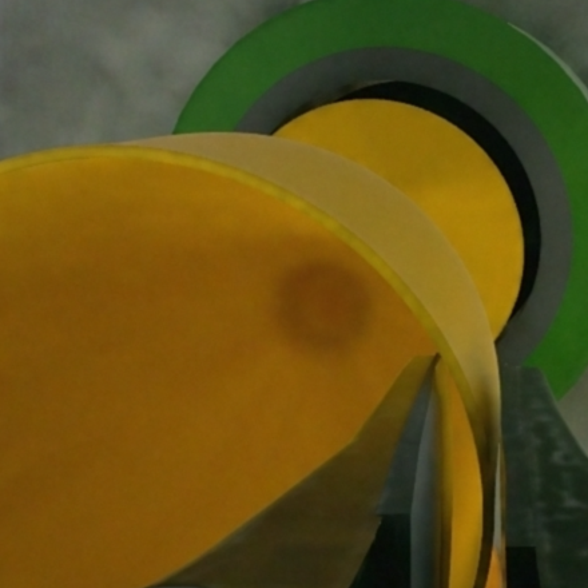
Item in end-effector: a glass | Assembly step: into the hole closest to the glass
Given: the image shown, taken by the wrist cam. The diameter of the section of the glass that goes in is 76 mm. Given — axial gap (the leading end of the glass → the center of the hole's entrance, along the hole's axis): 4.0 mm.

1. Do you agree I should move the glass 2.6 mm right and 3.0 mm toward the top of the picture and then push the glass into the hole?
No. Swing the glass's tail end 2° left and 2° toward the top of the picture, pivoting on its leading end. Then make that move, and slide it straight in.
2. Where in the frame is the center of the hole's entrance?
[387, 237]
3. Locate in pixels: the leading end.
[374, 251]
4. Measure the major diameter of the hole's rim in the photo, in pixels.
310 px
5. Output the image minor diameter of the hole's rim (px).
297 px
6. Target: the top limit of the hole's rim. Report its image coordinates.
[383, 80]
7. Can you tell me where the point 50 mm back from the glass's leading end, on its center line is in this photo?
[334, 293]
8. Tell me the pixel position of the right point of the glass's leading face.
[523, 252]
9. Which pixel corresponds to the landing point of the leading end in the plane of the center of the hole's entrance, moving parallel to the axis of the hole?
[377, 249]
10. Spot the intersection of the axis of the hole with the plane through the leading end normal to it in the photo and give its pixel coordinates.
[384, 239]
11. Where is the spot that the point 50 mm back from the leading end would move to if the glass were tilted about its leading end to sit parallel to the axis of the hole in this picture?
[325, 284]
